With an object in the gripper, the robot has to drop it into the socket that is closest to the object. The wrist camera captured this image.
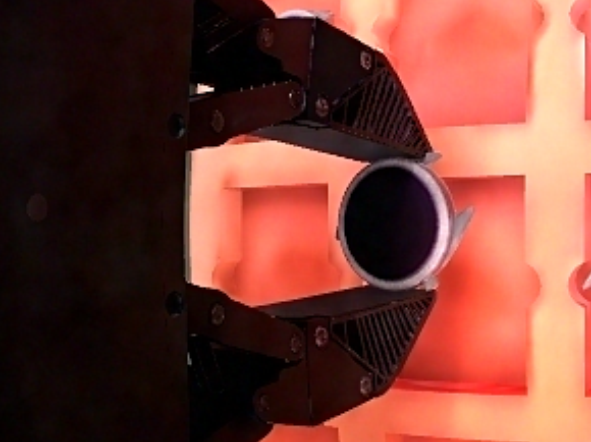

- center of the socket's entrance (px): [447, 287]
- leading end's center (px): [404, 224]
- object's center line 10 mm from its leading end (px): [389, 223]
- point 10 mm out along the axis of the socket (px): [437, 290]
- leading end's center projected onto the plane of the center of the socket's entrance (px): [437, 223]
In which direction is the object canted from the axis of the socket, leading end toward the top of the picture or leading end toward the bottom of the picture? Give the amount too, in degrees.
2.0° down
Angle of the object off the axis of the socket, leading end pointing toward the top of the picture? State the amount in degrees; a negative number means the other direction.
-2.0
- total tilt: 4.6°
